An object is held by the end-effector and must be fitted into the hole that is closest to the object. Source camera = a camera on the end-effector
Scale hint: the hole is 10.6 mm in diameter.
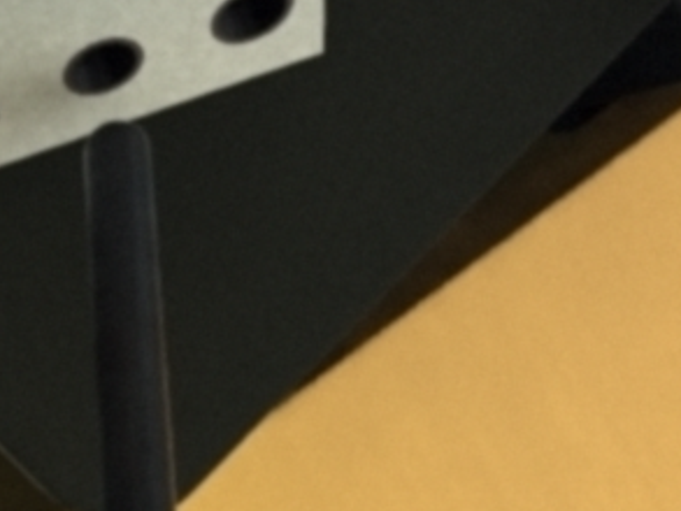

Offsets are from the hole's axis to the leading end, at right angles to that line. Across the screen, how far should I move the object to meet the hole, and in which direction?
1.0 mm to the right
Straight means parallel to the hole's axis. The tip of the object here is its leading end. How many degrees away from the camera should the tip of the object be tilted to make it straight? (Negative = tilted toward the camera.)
-13°
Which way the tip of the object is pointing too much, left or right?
It points too much to the right.
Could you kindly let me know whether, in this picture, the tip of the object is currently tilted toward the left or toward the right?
The tip is tilted toward the right.
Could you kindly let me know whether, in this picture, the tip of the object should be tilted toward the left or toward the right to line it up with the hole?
The tip should be tilted toward the left.
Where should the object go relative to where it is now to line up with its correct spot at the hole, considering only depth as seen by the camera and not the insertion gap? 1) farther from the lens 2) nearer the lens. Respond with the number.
2
